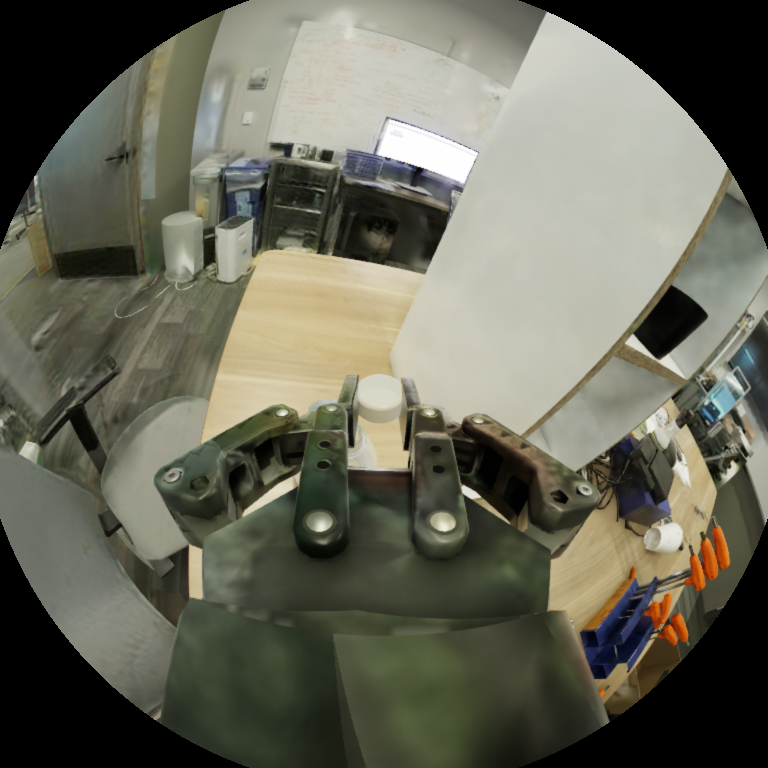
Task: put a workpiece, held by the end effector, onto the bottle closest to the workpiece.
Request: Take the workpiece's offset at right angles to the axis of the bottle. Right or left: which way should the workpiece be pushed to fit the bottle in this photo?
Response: It should be pushed to the left.
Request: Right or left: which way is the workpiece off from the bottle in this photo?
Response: It's off to the right.
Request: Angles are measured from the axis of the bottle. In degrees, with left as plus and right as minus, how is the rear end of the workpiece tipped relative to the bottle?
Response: +15.3°
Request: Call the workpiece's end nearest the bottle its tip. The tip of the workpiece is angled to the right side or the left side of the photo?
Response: It is angled to the right side.
